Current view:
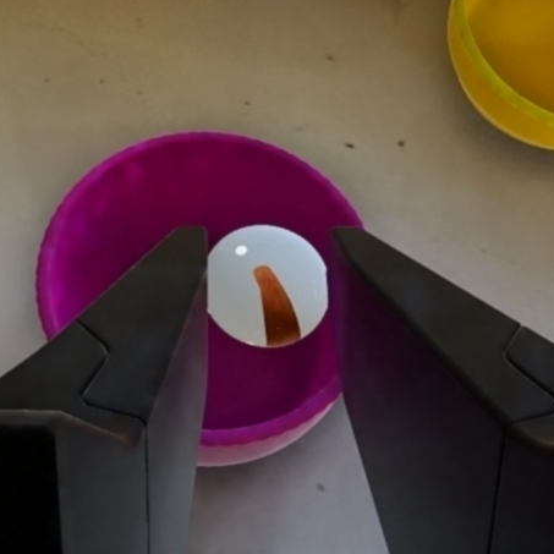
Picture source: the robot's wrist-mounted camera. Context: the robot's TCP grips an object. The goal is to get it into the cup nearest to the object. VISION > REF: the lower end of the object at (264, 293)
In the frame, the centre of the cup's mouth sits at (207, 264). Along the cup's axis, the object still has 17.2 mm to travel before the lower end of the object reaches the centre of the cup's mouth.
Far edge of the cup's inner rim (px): (227, 139)
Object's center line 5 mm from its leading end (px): (266, 276)
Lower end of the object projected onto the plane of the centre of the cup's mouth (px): (253, 344)
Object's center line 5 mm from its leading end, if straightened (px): (267, 276)
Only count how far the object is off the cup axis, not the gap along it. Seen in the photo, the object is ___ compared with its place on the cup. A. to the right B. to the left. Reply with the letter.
A
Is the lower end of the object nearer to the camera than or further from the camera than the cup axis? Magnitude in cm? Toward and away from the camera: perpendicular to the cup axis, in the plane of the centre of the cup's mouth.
1.27 cm nearer
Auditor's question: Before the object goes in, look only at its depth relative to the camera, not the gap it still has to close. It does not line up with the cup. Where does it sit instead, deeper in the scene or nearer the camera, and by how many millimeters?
Nearer the camera, 12.7 mm
